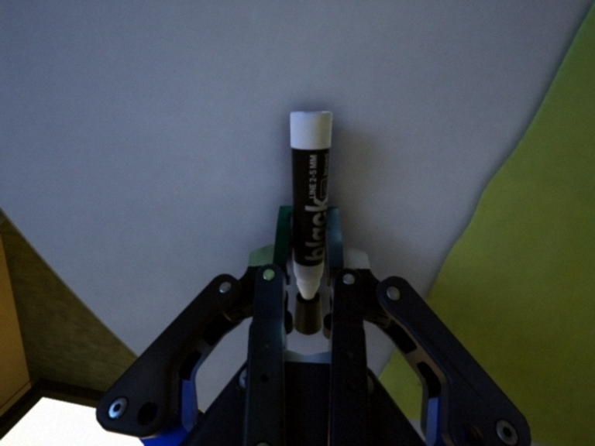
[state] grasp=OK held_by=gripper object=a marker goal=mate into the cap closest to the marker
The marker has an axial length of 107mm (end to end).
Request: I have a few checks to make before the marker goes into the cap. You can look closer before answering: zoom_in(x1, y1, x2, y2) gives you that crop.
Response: zoom_in(260, 220, 360, 320)
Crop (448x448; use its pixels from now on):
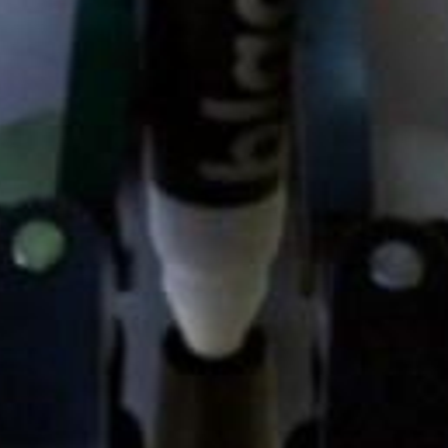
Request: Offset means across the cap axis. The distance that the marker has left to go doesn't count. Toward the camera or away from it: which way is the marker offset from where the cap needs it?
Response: Toward
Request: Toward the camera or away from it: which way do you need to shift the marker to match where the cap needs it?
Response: Away
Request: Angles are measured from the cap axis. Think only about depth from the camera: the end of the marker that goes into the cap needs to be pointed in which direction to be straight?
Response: Toward the camera
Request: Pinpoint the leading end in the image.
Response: (213, 337)
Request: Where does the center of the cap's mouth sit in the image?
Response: (214, 345)
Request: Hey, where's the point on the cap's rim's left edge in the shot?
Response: (164, 344)
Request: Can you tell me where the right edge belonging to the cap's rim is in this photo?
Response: (265, 346)
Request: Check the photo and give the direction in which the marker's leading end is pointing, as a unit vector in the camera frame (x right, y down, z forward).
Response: [0.01, 0.90, 0.43]
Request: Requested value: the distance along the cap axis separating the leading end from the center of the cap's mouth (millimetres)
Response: 2.7
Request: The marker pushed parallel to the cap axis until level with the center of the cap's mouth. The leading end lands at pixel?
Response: (213, 352)
